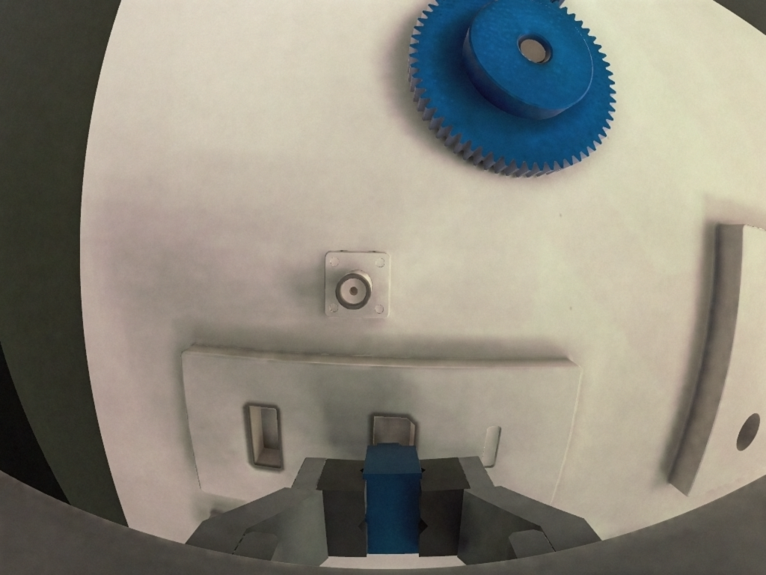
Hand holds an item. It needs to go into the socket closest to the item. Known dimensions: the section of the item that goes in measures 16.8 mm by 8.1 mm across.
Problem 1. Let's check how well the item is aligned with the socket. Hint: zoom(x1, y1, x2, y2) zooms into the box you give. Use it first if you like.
zoom(290, 355, 510, 575)
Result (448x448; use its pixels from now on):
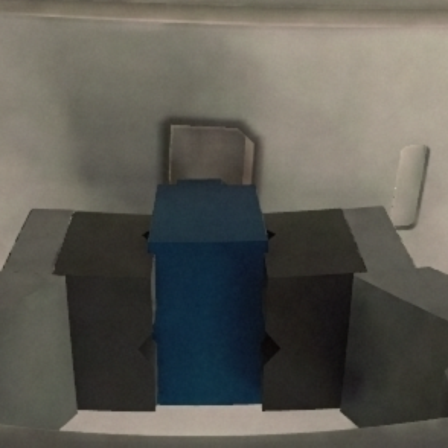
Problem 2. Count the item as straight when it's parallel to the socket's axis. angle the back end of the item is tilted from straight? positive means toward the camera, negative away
+10°
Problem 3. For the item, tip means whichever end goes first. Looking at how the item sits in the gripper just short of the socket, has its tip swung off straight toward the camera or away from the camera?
Its tip has swung 10° away from the camera.
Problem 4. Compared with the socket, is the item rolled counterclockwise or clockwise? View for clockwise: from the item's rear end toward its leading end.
counterclockwise
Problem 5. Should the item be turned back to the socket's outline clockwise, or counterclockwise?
clockwise
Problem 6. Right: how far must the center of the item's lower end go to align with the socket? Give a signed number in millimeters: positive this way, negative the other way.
0.6
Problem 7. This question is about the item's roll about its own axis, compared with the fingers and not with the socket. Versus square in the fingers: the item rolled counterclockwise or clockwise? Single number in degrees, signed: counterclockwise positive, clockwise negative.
1
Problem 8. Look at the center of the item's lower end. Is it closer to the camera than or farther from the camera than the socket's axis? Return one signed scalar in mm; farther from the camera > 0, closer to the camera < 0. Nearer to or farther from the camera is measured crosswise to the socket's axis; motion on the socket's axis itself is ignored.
4.4
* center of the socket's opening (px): (210, 190)
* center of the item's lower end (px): (207, 234)
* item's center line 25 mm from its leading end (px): (210, 326)
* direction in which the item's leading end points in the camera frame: [0.01, 0.07, 1.00]
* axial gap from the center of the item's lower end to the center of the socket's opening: 4.6 mm
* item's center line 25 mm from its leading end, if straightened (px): (210, 358)
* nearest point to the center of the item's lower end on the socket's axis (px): (210, 207)
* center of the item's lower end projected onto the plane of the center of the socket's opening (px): (206, 216)
